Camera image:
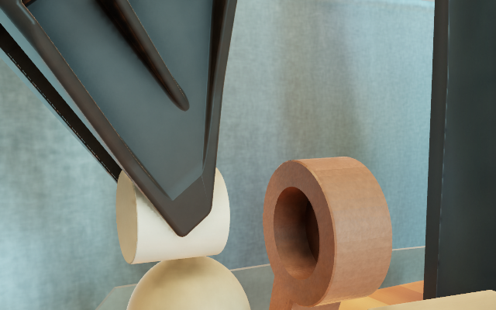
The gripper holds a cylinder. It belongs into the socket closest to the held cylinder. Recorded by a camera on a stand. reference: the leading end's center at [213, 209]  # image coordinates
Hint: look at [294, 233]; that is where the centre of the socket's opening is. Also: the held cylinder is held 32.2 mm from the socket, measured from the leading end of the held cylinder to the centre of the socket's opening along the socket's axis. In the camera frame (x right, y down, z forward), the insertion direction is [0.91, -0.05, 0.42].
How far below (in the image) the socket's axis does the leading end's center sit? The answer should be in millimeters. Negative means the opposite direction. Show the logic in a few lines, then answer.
Leading end at [213, 209], socket at [294, 233]
Gap along the axis ≈ 32.2 mm
Pushed straight in, it lands at [300, 201]
Its miss has a component of 31.2 px toward the top of the picture
Scale that way ≈ 2.89 px/mm
Offset = 31.2 / 2.89 = 10.8 mm
Answer: -10.8
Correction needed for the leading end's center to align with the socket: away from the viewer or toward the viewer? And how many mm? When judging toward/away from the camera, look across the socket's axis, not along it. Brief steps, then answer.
Leading end at [213, 209], socket at [294, 233]
Gap along the axis ≈ 32.2 mm
Pushed straight in, it lands at [300, 201]
Its miss has a component of 9.2 px toward the viewer
Scale that way ≈ 1.4 px/mm
Offset = 9.2 / 1.4 = 6.6 mm
Answer: Away, 6.6 mm
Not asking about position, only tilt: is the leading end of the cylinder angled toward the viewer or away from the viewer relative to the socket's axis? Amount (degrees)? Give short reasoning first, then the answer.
If it were straight, the cylinder would be seen about 69° from end-on
It's seen about 69° from end-on
Its tail end leans 69 - 69 = 0°
Answer: 0°
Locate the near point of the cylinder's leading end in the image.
[230, 206]
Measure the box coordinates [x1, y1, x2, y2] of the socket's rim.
[273, 186, 319, 279]
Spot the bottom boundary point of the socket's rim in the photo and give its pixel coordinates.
[300, 280]
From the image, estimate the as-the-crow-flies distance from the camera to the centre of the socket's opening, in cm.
21.1 cm
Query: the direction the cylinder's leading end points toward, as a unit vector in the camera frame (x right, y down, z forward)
[0.91, -0.03, 0.41]
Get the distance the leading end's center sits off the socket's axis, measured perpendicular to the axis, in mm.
12.6 mm
